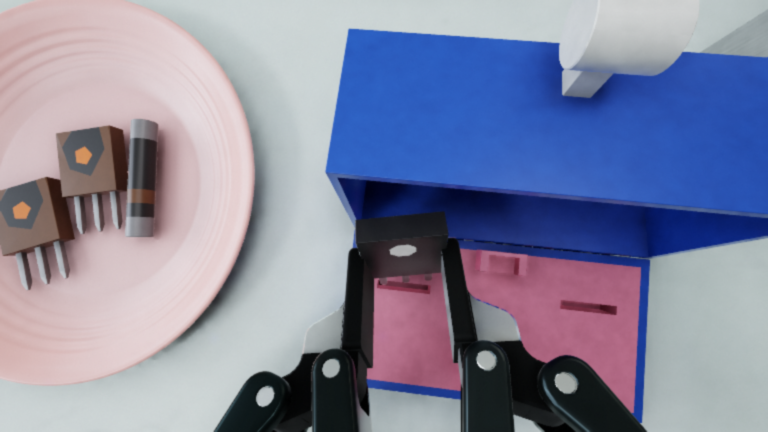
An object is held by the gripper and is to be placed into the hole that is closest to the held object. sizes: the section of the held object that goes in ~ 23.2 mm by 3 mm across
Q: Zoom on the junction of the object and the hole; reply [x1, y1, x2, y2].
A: [310, 220, 520, 430]
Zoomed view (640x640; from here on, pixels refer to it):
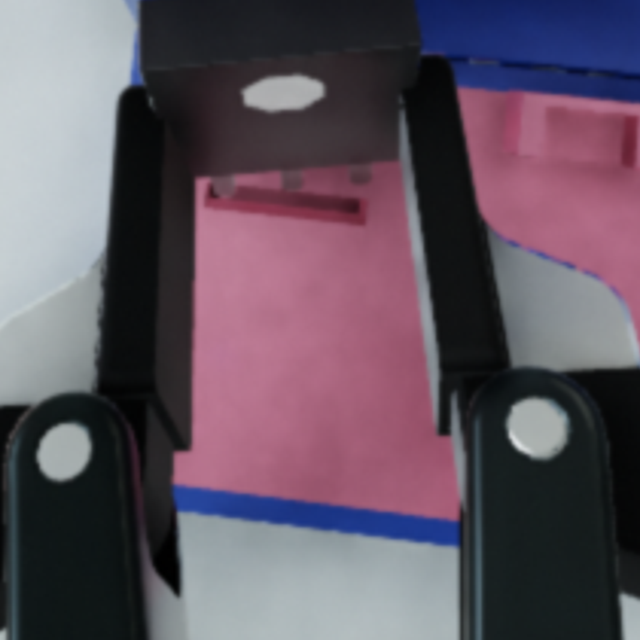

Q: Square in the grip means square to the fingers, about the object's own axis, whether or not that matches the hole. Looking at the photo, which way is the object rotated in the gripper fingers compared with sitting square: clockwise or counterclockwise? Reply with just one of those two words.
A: counterclockwise

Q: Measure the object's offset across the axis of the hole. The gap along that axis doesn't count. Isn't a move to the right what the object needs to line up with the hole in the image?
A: No

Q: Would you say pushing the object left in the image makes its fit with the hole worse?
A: No

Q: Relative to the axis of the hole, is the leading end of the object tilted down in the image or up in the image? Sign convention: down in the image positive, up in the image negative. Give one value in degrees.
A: 25

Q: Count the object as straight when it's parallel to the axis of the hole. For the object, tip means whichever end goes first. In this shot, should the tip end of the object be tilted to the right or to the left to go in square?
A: It should be tilted to the left.

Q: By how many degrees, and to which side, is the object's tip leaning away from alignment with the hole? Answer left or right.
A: 3 degrees, right

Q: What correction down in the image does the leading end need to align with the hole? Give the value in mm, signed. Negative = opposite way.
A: 2.5

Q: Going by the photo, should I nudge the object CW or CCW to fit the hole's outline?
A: Nudge it 11° CW.

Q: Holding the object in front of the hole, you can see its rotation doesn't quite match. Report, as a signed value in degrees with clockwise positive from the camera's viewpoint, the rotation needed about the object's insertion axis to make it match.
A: +11 degrees
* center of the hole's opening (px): [285, 203]
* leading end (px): [293, 188]
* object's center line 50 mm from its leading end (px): [278, 38]
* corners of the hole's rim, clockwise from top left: [206, 180], [367, 199], [365, 226], [203, 208]
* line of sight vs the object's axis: 19°
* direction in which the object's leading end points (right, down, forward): [0.09, 0.50, 0.86]
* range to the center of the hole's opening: 16.4 cm

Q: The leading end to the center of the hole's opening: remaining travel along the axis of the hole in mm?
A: Unclear when looking along the axis: about 0 to 11 mm. A look from the side would help.
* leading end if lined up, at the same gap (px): [285, 205]
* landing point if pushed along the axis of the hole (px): [292, 187]
